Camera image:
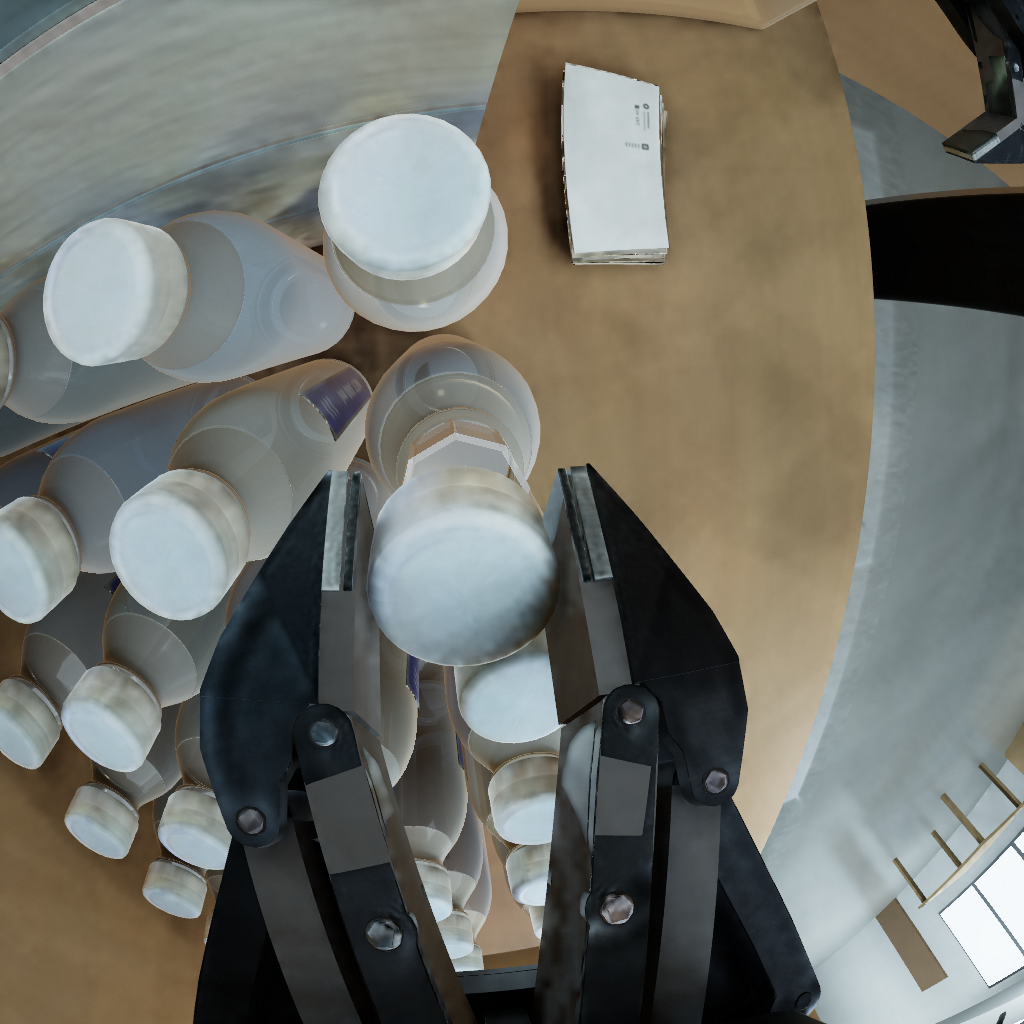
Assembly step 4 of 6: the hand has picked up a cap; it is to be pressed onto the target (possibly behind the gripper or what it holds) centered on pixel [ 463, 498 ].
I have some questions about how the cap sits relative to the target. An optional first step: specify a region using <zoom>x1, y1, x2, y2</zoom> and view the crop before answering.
<zoom>280, 320, 620, 660</zoom>
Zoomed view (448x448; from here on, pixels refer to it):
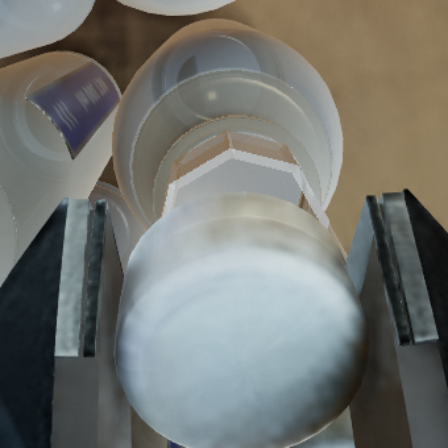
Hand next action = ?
Swing the cap's tail end 6° closer to the camera, pivoting on its leading end. Shift the cap 2.2 mm right and 5.6 mm closer to the camera. Then push it straight on.
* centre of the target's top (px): x=242, y=234
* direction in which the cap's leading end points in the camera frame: [-0.14, -0.47, 0.87]
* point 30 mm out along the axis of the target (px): x=259, y=327
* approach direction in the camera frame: [-0.15, -0.36, 0.92]
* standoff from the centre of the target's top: 8.6 mm
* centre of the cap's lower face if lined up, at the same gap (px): x=246, y=255
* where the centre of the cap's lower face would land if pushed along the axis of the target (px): x=233, y=270
